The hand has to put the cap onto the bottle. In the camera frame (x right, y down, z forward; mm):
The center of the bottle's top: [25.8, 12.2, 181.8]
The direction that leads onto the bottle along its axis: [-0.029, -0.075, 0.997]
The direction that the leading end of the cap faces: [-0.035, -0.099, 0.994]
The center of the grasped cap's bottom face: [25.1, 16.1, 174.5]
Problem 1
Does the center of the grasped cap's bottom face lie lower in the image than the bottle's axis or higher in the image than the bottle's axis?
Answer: Lower

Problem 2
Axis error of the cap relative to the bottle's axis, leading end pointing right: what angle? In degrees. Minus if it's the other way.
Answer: 0

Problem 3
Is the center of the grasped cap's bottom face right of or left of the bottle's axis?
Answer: Left

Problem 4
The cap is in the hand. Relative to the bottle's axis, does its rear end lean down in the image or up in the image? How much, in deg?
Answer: Down, 1°
